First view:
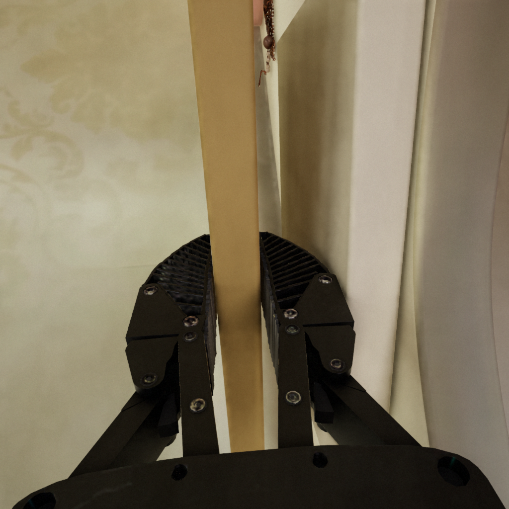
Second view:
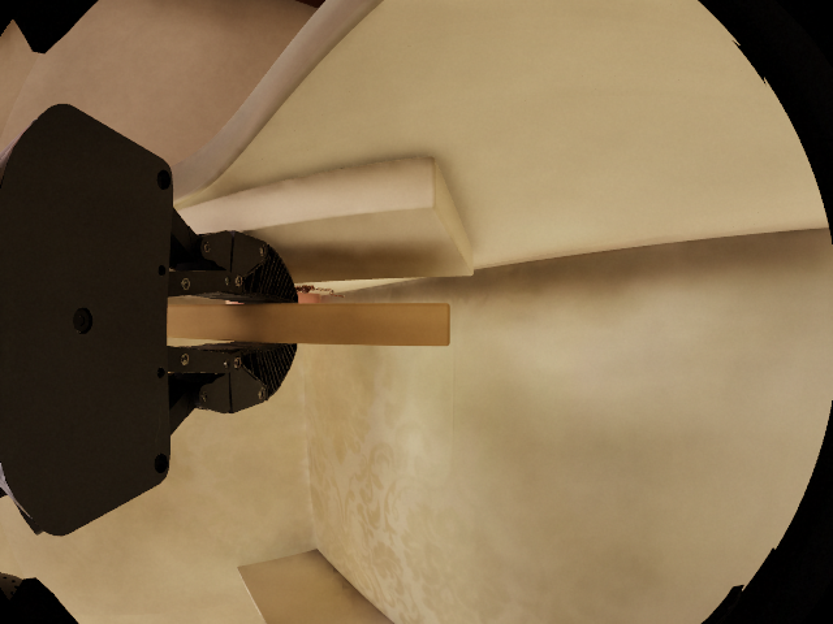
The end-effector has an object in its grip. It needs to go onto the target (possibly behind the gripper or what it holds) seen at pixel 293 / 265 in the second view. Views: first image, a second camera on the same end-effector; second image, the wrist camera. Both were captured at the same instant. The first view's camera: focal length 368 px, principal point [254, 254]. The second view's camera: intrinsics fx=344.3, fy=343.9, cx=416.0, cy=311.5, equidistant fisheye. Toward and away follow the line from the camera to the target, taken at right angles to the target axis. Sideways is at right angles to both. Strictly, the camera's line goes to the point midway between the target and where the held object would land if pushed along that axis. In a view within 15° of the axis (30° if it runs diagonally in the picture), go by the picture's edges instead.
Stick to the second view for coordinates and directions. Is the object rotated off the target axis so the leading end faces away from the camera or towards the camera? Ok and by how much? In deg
Towards, 1.2 deg
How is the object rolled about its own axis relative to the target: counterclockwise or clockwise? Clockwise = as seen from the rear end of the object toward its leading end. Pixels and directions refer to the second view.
Clockwise
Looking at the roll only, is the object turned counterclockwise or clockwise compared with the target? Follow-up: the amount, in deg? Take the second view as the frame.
Clockwise, 9.2 deg
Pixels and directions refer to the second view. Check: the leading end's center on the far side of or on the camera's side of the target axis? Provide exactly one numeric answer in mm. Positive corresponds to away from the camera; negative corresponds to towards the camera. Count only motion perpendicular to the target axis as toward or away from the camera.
15.9
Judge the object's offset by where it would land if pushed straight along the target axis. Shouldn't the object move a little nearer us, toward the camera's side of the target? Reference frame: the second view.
Yes
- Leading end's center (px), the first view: [249, 218]
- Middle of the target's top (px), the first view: [301, 232]
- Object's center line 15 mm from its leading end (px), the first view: [223, 219]
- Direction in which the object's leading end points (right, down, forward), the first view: [1.00, -0.06, 0.05]
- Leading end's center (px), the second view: [296, 309]
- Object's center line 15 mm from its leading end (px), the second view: [296, 331]
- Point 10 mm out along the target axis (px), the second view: [292, 280]
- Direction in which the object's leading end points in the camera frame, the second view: [0.00, -1.00, 0.03]
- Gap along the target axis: 27.5 mm
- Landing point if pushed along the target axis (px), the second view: [297, 269]
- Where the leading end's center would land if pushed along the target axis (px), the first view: [296, 215]
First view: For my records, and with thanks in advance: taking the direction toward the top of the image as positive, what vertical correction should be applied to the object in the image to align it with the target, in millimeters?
-10.0 mm
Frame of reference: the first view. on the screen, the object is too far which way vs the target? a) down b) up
b
